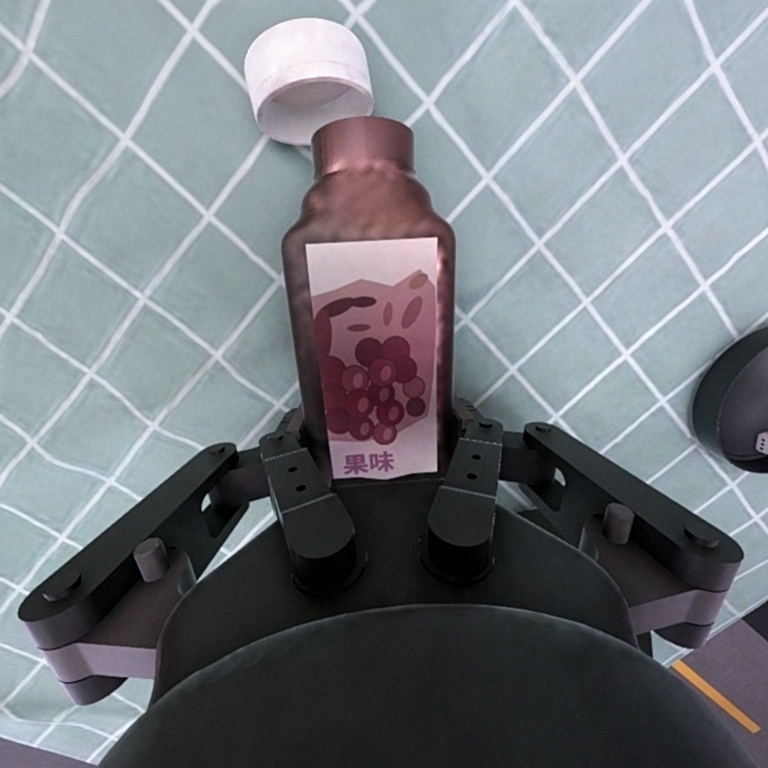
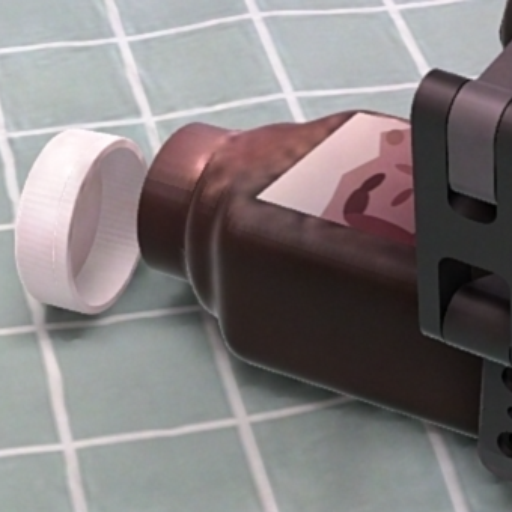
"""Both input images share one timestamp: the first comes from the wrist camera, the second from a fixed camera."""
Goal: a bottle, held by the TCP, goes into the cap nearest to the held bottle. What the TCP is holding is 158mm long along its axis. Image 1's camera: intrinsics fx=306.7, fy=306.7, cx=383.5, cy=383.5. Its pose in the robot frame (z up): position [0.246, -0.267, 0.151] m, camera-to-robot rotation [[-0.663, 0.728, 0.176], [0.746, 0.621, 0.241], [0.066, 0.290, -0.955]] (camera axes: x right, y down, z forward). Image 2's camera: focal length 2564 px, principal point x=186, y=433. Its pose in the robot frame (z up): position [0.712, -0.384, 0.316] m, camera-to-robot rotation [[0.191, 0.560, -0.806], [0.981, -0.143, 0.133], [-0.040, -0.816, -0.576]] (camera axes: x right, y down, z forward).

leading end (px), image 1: x=362, y=143
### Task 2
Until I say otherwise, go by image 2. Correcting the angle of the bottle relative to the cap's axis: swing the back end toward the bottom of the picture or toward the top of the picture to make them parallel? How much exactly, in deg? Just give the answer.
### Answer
up, 4°
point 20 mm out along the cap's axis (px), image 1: x=330, y=181
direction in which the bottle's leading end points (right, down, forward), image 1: [-0.06, -0.96, -0.29]
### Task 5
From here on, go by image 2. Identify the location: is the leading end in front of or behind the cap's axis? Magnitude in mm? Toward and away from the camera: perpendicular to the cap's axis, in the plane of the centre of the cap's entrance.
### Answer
behind, 10.3 mm
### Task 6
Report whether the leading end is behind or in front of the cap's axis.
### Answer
behind
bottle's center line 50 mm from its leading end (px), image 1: x=372, y=291
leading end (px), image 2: x=181, y=197
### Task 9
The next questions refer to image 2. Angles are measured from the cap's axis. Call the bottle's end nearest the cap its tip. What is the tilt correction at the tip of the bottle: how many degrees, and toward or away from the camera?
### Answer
6° toward the camera
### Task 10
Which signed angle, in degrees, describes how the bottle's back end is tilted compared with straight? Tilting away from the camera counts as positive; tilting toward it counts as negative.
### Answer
-6°
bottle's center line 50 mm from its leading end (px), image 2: x=369, y=254
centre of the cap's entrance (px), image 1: x=316, y=116
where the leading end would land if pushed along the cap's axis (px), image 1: x=356, y=104
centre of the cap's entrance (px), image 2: x=109, y=226
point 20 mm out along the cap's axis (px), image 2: x=188, y=244
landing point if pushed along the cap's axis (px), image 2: x=137, y=188
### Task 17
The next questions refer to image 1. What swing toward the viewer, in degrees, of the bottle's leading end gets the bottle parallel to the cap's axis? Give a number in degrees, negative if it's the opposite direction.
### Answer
0
